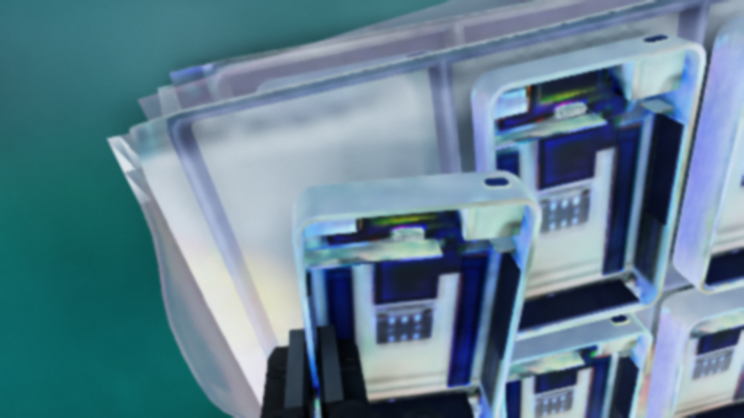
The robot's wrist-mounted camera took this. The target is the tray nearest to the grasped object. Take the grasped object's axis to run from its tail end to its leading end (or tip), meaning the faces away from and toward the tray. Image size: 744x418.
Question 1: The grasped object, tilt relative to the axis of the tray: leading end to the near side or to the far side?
near side
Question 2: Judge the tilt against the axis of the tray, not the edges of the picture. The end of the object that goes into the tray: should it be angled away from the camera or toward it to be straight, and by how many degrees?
Away from the camera, 2°
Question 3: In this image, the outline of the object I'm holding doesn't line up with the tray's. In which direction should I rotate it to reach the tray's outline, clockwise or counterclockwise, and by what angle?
Counterclockwise, 9°.
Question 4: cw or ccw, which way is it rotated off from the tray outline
cw
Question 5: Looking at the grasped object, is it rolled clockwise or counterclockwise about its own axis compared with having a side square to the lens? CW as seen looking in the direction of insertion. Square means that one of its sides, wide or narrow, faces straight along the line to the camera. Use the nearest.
clockwise
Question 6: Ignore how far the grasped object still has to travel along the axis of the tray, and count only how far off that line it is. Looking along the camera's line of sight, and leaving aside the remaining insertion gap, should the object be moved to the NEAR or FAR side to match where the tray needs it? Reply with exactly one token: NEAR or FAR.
NEAR
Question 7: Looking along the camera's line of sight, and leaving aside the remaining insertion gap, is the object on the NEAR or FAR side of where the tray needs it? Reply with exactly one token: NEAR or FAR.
FAR
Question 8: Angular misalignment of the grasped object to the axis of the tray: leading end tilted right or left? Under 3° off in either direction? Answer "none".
none
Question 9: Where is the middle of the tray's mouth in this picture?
[349, 248]
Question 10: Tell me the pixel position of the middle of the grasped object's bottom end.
[404, 305]
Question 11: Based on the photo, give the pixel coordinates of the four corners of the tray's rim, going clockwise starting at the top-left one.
[175, 122], [440, 63], [467, 334], [284, 379]
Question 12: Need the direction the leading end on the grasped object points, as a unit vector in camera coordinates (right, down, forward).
[-0.13, -0.54, 0.83]
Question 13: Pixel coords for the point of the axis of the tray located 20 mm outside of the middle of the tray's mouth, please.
[355, 283]
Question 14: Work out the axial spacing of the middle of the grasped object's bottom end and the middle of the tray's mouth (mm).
17.9
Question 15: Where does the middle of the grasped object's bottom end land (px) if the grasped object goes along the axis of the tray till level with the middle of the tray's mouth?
[394, 274]
